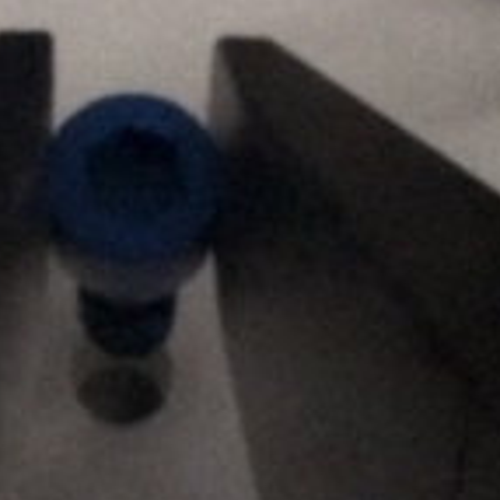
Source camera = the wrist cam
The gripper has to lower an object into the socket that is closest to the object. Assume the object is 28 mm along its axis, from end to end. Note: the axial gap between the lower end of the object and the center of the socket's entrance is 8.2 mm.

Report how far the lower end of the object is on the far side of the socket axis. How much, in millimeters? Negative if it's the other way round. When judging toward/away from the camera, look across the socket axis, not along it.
2.8

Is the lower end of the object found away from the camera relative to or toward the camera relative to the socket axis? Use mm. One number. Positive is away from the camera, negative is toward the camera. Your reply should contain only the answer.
2.8

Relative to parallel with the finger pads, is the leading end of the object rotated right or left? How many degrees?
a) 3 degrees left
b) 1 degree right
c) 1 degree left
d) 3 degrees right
d
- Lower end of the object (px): (127, 310)
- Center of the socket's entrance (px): (120, 371)
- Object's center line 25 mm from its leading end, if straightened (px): (133, 196)
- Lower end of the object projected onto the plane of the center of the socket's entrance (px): (125, 340)
